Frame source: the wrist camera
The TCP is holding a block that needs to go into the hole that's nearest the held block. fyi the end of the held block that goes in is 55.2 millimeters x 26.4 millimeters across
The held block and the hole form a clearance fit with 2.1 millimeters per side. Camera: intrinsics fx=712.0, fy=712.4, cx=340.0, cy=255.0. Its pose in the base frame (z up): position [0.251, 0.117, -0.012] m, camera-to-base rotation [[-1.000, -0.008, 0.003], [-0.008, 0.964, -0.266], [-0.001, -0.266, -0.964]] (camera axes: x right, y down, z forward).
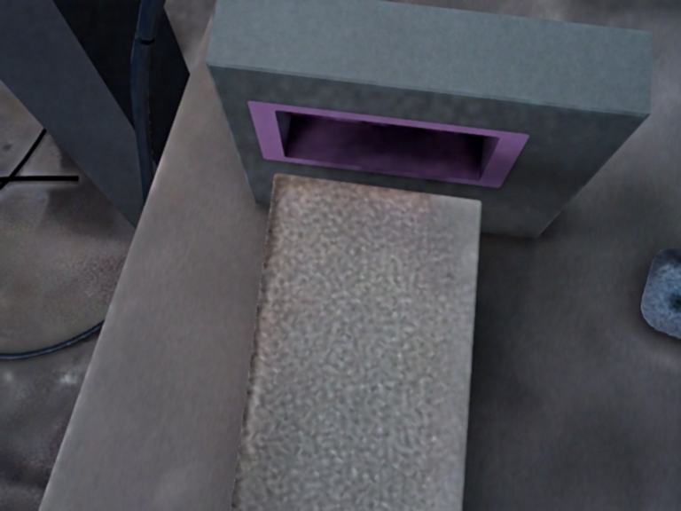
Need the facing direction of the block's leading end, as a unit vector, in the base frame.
[-0.13, -0.99, 0.05]
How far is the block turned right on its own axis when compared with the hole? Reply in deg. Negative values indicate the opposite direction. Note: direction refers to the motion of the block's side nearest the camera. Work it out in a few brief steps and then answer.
Across its leading end, its midline runs from (278, 187) to (474, 213)
Matched to the hole, that would run from (278, 188) to (474, 213)
So it's rolled about 1° right
=> 1
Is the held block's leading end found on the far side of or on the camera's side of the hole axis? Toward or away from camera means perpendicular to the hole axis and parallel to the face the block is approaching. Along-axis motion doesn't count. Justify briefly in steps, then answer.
Leading end at (376, 200), hole at (384, 147)
Gap along the axis ≈ 15.3 mm
Pushed straight in, it lands at (382, 150)
Its miss has a component of 2.4 px away from the camera
Scale that way ≈ 1.47 px/mm
Offset = 2.4 / 1.47 = 1.6 mm
=> far side
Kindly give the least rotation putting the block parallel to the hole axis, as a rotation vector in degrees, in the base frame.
[3, 0, 0]
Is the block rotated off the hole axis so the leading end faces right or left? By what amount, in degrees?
0°
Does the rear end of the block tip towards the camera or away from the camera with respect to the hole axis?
away
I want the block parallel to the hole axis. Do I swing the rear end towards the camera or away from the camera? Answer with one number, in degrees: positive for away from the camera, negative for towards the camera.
-3
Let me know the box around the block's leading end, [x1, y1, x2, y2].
[274, 171, 483, 226]
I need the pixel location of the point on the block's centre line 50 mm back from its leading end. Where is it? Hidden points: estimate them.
(352, 381)
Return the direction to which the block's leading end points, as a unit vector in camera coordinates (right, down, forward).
[0.14, -0.97, 0.22]
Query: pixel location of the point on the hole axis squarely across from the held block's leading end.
(377, 198)
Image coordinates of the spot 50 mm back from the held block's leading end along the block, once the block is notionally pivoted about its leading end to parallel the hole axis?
(353, 381)
